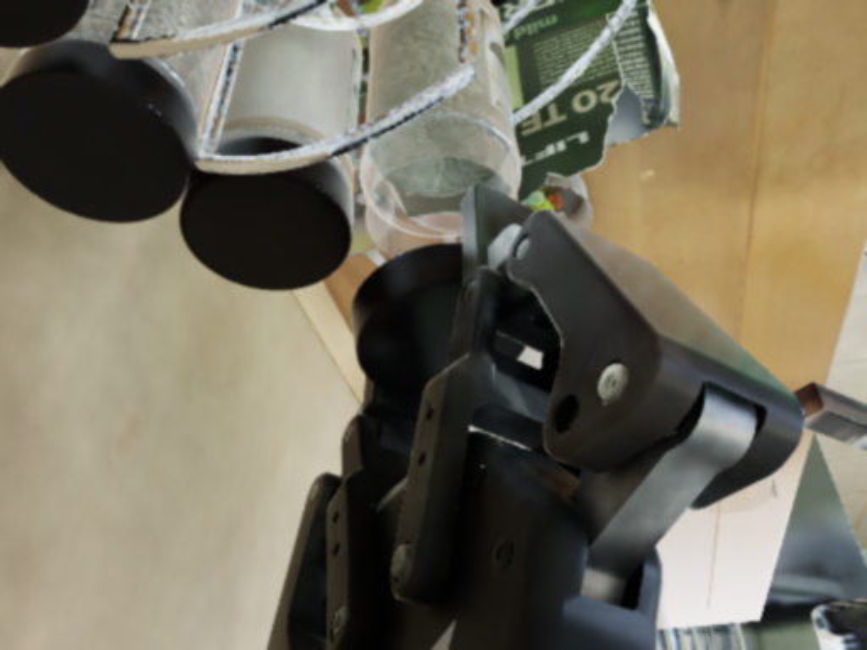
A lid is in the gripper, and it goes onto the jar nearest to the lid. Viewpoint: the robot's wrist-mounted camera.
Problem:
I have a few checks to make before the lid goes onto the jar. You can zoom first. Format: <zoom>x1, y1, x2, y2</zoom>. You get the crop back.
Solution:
<zoom>250, 70, 660, 480</zoom>
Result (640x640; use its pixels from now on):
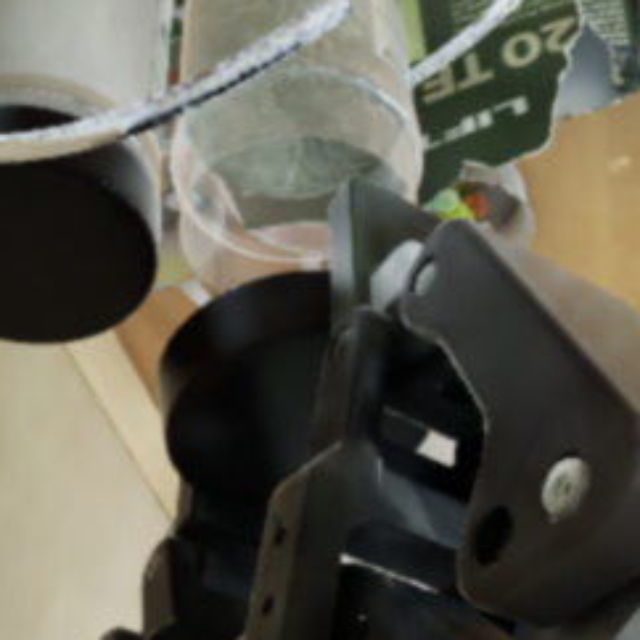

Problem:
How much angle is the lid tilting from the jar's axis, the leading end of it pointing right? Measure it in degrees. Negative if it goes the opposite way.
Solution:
-10

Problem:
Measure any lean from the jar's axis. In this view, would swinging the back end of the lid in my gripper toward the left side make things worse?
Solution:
No

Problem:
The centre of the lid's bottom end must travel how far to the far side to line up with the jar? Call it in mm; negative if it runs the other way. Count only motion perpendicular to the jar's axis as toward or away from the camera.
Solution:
-13.2

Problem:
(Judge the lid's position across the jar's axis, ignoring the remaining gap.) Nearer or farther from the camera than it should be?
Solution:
farther

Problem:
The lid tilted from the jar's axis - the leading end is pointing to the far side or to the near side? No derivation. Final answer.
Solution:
far side

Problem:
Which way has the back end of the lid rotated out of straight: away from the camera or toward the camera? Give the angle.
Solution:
Toward the camera, 2°
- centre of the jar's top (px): (297, 176)
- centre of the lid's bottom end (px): (291, 370)
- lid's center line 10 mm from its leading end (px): (302, 415)
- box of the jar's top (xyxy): [173, 71, 421, 264]
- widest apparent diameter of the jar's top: 250 px
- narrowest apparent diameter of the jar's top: 193 px
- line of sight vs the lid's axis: 48°
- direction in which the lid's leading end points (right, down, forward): [-0.18, -0.74, 0.65]
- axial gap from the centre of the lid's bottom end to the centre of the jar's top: 33.2 mm
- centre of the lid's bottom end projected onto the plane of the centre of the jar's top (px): (287, 232)
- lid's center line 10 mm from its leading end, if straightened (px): (292, 418)
